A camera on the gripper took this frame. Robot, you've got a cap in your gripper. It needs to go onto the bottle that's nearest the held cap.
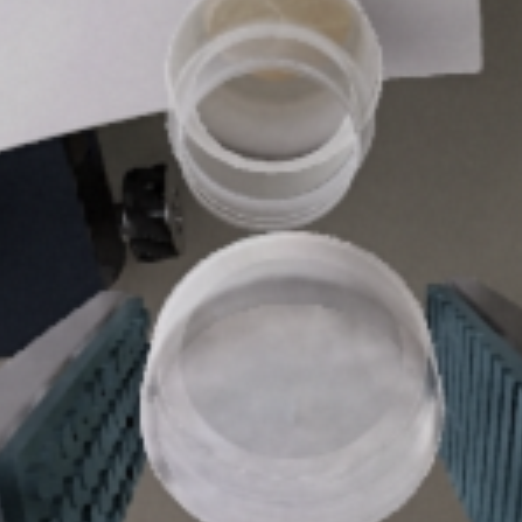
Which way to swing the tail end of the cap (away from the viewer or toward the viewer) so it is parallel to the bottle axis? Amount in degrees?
Away, 12 degrees
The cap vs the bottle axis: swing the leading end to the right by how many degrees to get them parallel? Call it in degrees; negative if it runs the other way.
-1
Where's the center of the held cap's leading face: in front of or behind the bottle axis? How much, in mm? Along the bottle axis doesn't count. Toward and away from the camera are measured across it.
Behind, 19.2 mm
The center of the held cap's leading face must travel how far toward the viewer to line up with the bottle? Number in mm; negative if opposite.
19.2
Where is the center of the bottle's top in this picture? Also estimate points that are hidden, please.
[269, 148]
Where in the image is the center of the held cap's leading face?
[291, 364]
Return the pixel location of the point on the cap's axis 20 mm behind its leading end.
[291, 430]
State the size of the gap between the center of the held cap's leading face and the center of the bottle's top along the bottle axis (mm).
41.7 mm
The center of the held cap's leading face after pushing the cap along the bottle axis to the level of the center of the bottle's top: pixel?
[288, 238]
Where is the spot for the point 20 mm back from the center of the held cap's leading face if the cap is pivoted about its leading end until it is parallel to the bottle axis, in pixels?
[294, 455]
